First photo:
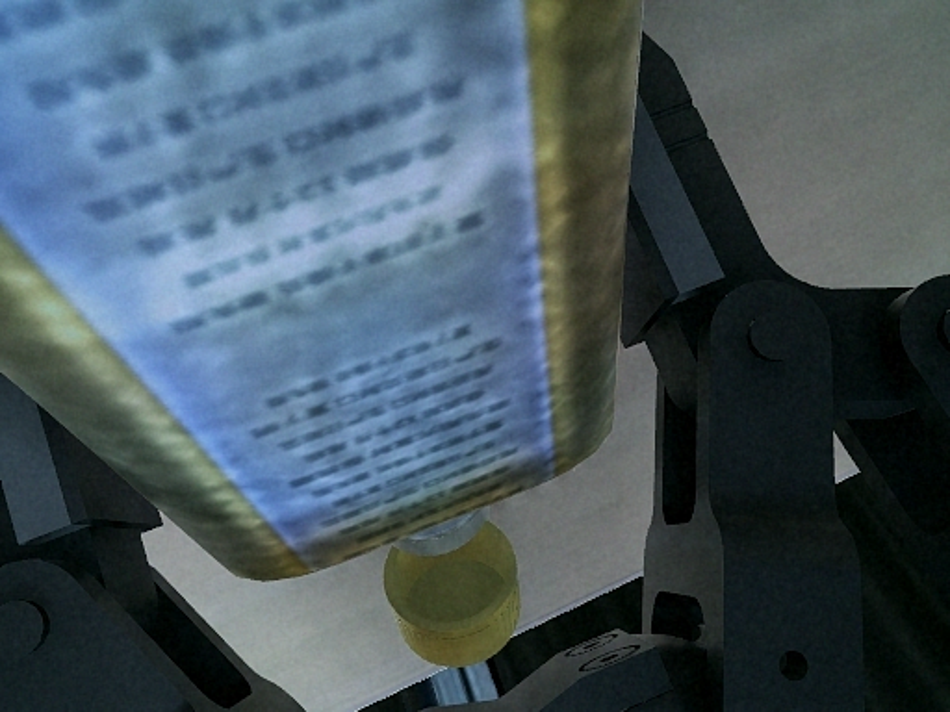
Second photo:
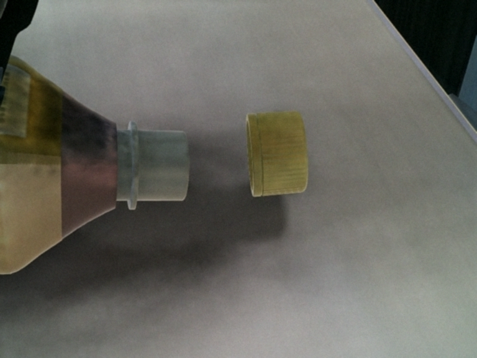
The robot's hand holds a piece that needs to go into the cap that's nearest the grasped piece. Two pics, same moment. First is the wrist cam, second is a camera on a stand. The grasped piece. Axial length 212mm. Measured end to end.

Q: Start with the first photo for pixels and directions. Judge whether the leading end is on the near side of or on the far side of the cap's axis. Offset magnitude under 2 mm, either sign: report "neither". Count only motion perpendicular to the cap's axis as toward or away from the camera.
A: far side
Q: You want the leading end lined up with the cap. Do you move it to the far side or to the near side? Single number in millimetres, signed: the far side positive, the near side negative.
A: -2.8
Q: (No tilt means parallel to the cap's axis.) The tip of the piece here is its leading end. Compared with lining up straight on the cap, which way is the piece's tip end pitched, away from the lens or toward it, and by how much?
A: Away from the lens, 12.3°
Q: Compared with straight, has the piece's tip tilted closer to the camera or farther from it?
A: Farther from the camera.
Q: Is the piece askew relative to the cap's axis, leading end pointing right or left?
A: right
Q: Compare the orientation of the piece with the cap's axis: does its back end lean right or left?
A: left
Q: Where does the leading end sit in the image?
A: [431, 497]
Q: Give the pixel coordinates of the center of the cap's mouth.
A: [449, 568]
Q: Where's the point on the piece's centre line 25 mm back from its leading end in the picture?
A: [410, 446]
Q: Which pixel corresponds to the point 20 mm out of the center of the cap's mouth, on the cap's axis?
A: [438, 519]
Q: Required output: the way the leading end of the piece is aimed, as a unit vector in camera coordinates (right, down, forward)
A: [0.11, 0.51, 0.85]
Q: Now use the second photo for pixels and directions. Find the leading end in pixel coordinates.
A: [183, 165]
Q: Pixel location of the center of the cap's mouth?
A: [249, 155]
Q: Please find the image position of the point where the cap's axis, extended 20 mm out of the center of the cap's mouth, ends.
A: [195, 159]
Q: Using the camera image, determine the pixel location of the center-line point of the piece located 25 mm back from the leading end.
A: [114, 165]
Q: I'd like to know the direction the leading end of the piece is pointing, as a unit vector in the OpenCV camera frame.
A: [0.97, 0.00, 0.24]
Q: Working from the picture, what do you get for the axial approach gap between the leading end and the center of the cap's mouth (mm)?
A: 24.4
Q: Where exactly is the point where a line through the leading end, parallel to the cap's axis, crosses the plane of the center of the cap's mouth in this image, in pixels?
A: [249, 160]
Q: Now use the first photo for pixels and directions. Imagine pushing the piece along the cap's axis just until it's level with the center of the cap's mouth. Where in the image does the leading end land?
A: [445, 559]
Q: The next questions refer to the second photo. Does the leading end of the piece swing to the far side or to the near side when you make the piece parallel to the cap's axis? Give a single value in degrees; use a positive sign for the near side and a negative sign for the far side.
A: 11.8
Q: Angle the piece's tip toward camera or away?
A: toward
